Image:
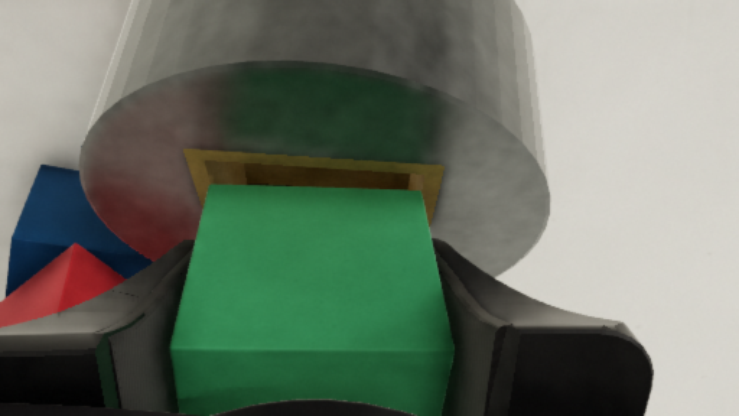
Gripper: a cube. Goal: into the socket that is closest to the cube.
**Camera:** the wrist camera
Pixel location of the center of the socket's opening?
(317,222)
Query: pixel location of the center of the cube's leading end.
(314,266)
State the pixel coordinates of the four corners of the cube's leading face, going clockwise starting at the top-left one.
(208,182), (421,188), (400,336), (221,334)
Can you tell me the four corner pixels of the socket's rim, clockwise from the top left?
(203,159), (425,174), (405,271), (233,260)
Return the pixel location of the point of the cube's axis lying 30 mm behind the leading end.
(311,357)
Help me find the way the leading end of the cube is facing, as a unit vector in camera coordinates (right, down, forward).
[-0.05, -0.59, 0.81]
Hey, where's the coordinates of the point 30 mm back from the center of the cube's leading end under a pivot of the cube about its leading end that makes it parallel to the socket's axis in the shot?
(301,383)
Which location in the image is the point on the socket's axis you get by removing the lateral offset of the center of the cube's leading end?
(312,267)
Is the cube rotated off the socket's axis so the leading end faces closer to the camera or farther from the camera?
Farther
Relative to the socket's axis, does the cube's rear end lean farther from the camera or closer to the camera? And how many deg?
Closer, 23°
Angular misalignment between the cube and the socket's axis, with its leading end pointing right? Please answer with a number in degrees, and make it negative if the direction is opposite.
-3
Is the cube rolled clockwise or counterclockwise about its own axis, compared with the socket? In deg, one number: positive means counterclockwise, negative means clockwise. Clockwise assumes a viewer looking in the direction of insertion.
-2
